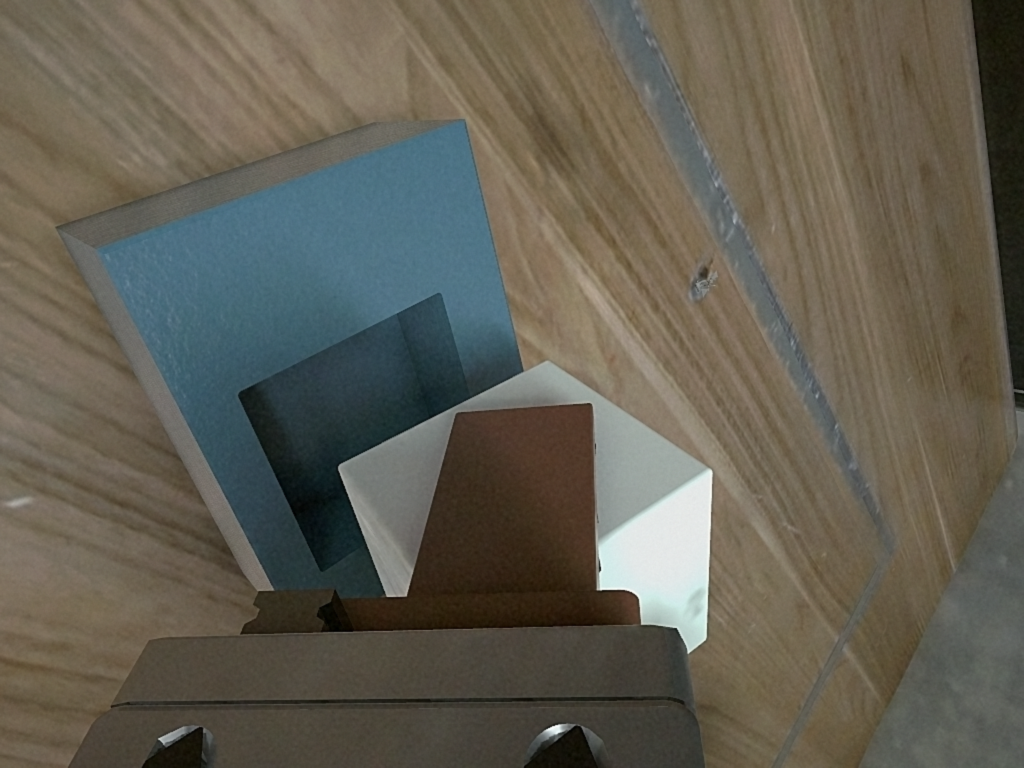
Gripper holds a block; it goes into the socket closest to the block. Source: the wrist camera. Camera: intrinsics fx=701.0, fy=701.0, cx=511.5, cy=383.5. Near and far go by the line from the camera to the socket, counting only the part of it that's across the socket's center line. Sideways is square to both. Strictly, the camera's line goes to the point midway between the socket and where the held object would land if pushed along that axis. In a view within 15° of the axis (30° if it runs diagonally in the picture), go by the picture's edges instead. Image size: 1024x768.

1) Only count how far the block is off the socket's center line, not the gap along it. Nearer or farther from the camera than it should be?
farther

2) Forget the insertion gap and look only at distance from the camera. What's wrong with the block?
Too far from the camera.

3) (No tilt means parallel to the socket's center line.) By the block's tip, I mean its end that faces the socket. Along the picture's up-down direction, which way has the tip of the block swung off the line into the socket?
Upward

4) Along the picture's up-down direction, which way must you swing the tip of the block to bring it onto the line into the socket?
Downward

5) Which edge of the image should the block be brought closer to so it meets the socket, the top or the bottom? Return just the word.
top

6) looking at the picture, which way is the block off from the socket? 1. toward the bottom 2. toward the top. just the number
1

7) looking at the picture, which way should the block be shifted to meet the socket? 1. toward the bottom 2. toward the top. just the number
2
